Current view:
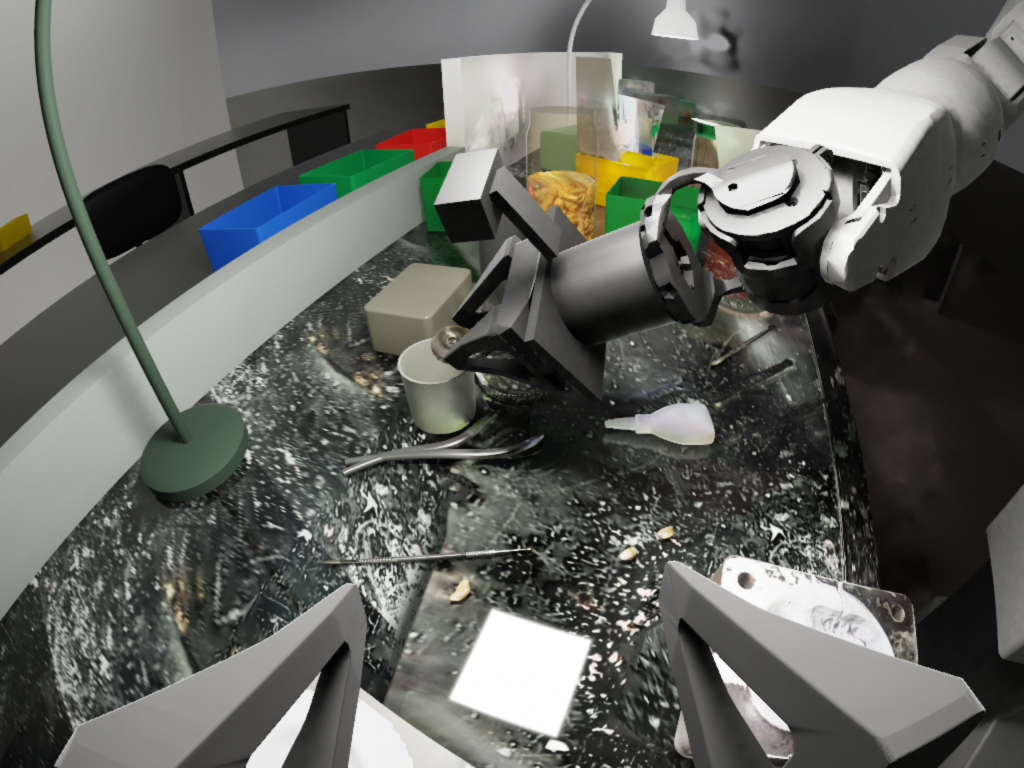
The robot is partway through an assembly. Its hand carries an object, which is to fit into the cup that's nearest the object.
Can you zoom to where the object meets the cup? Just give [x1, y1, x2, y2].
[380, 280, 580, 480]
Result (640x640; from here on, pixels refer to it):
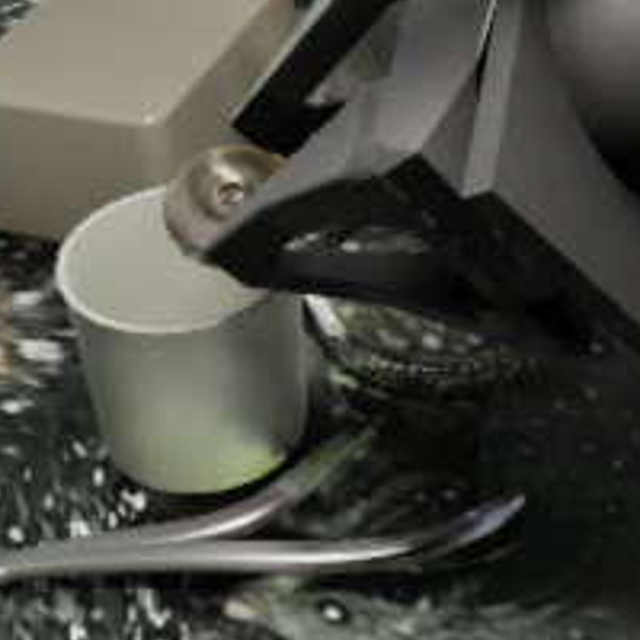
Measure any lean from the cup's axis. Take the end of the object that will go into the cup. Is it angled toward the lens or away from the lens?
Away from the lens
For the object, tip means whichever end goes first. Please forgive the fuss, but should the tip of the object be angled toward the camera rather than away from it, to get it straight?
Yes
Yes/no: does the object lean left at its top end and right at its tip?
yes
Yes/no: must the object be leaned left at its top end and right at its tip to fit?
no
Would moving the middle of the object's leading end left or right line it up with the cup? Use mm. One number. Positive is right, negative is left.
-13.9
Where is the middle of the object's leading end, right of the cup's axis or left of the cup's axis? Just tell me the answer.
right
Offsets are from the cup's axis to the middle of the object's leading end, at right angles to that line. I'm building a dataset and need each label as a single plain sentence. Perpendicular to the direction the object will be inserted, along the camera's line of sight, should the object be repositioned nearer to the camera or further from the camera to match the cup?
It should be repositioned further from the camera.
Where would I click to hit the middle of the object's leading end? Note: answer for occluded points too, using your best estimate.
(234, 211)
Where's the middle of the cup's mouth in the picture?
(179, 254)
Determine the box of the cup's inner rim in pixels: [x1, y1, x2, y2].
[64, 188, 294, 327]
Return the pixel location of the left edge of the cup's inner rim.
(63, 269)
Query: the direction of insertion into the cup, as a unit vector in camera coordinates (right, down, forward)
[0.02, 0.77, 0.64]
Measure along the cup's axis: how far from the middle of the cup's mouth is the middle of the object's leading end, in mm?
24.8 mm
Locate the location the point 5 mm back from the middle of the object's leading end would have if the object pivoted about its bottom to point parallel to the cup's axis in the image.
(232, 192)
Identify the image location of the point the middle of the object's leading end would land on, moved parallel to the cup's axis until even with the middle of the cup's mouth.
(244, 300)
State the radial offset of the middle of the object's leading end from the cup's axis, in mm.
25.4 mm
